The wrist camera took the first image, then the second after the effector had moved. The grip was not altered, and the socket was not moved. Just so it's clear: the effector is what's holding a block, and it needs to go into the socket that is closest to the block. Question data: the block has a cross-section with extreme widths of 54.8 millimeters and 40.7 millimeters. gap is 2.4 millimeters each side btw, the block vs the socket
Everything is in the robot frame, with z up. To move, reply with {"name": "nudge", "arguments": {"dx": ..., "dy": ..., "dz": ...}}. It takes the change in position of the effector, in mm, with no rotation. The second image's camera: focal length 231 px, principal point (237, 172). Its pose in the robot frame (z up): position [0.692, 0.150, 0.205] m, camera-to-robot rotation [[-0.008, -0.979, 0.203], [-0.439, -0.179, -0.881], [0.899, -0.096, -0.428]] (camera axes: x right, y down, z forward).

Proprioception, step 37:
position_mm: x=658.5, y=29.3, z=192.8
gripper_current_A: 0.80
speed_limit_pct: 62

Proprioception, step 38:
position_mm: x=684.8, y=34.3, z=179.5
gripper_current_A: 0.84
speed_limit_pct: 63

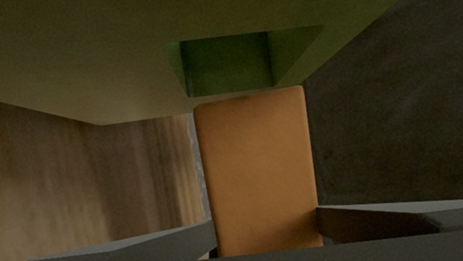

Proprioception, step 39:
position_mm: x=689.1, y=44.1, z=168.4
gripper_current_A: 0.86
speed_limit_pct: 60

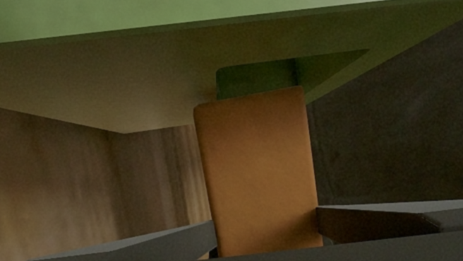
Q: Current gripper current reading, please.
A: 0.86 A
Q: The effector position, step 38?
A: x=684.8, y=34.3, z=179.5
